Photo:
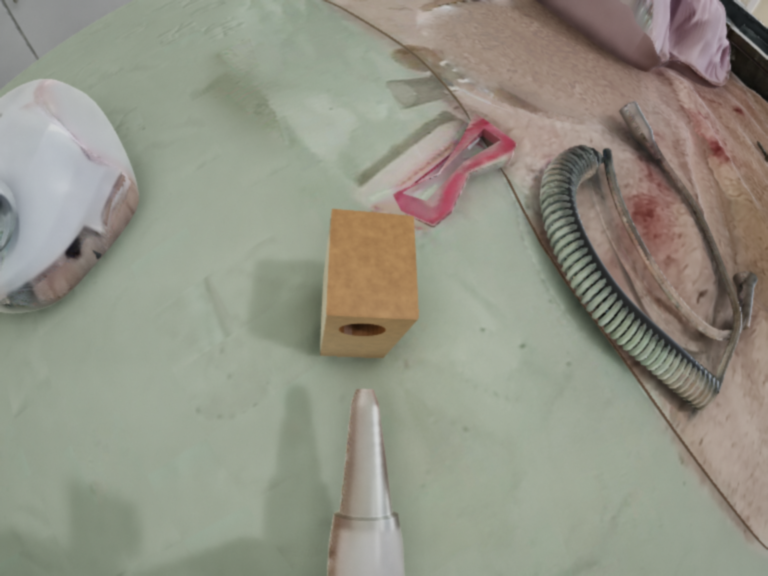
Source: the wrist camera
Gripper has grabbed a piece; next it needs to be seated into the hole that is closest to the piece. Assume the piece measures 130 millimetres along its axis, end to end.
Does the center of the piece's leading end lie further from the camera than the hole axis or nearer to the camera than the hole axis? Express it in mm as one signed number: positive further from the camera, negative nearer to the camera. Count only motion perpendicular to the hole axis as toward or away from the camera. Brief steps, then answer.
Leading end at (364, 389), hole at (362, 330)
Gap along the axis ≈ 16.6 mm
Pushed straight in, it lands at (364, 332)
Its miss has a component of 2.7 px further from the camera
Scale that way ≈ 0.95 px/mm
Offset = 2.7 / 0.95 = 2.8 mm
Answer: +2.8
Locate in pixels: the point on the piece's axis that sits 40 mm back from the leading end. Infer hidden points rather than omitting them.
(365, 530)
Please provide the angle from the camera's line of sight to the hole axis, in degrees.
74°
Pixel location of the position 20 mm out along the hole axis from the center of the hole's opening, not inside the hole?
(362, 400)
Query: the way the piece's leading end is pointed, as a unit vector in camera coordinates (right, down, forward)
[-0.01, -0.93, 0.37]
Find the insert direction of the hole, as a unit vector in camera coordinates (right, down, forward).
[-0.01, -0.93, 0.38]
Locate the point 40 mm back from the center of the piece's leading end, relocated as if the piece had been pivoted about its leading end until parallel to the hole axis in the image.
(365, 530)
